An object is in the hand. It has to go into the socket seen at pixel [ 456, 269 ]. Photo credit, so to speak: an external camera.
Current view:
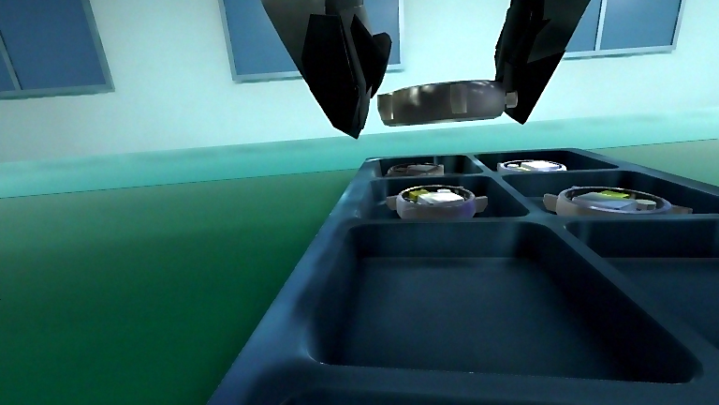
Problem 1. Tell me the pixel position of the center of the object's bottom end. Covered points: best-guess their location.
(440, 123)
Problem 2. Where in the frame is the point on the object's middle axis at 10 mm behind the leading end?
(439, 89)
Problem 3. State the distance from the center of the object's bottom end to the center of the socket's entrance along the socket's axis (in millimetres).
33.3 mm
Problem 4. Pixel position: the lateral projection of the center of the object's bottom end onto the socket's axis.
(460, 133)
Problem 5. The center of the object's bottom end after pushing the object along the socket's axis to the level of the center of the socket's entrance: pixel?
(439, 220)
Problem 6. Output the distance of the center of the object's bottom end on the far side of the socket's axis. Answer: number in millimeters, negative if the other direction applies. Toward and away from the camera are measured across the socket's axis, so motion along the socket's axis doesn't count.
32.5
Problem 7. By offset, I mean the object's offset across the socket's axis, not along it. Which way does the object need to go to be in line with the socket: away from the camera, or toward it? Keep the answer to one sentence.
It needs to go toward the camera.
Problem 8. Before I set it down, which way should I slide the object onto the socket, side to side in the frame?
Right
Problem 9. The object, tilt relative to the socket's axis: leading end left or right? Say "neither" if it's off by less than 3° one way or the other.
neither
